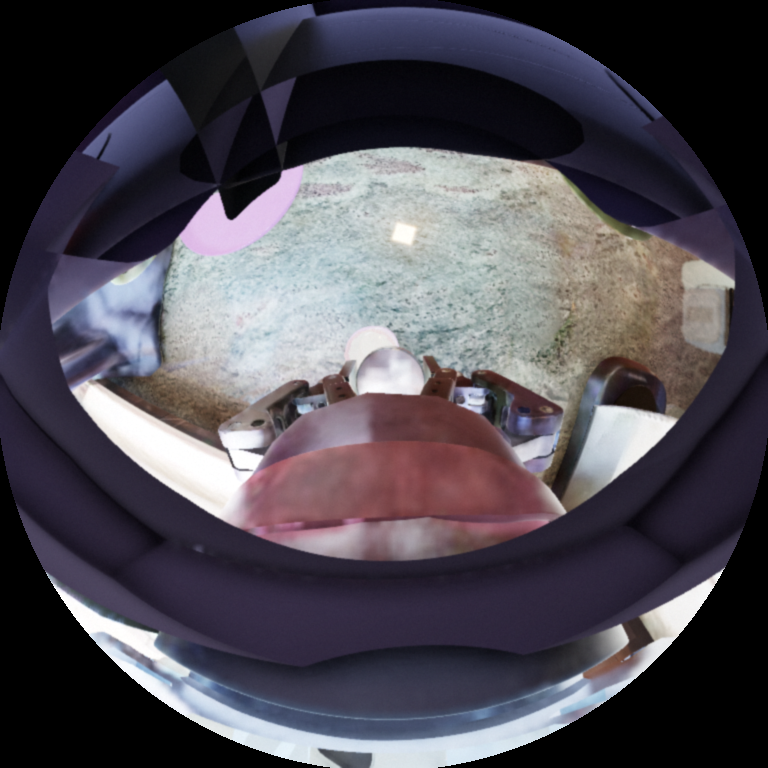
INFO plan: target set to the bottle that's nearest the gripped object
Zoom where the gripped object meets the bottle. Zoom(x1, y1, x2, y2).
zoom(290, 280, 460, 450)
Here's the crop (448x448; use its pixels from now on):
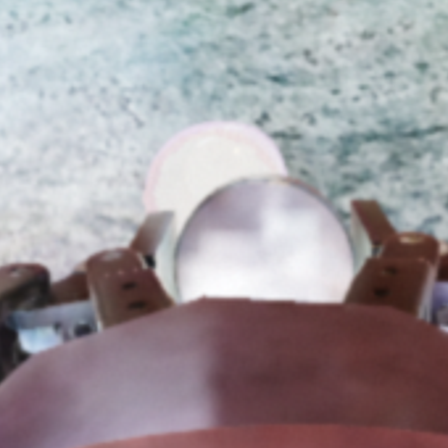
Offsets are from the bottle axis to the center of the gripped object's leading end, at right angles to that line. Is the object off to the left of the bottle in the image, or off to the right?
It's off to the right.
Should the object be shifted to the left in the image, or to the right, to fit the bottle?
It should be shifted to the left.
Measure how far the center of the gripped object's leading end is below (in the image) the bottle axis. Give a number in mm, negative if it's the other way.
13.8
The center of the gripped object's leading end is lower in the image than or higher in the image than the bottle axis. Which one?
lower
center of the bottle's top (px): (212, 200)
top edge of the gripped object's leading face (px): (265, 173)
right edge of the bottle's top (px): (283, 201)
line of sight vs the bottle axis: 8°
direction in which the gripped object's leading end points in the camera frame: [0.04, -0.21, 0.98]
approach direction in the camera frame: [0.03, -0.21, 0.98]
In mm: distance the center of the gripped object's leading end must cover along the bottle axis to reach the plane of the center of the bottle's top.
Can't tell exactly from nearly end-on: probably 2 to 22 mm. A side view would settle it.
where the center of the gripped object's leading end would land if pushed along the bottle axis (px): (265, 250)
